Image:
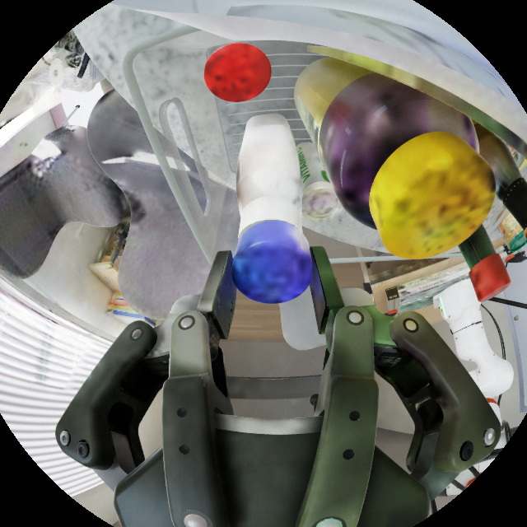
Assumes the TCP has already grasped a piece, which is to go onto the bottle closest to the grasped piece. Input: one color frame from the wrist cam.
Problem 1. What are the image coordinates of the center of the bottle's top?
(271, 243)
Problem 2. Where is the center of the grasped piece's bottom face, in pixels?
(272, 254)
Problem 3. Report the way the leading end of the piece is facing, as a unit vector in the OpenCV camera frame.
[0.05, -0.64, 0.77]
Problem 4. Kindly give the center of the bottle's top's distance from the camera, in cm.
11.2 cm
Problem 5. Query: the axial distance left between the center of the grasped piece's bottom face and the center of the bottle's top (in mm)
7 mm
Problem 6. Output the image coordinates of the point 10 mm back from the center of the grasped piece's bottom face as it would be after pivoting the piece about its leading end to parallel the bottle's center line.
(273, 271)
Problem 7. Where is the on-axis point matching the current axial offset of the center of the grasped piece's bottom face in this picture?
(271, 254)
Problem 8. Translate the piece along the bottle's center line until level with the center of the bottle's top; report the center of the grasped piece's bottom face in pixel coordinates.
(272, 243)
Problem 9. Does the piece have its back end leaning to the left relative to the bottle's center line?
yes
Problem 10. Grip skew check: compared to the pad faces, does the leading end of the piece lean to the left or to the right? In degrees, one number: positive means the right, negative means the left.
1
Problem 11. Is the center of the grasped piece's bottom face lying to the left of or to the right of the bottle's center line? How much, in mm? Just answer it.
right, 1 mm
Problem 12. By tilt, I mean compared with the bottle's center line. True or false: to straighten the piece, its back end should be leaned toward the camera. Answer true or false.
false
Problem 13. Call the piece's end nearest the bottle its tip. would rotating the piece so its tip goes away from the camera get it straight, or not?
no
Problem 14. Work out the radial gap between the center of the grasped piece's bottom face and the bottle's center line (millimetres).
1 mm
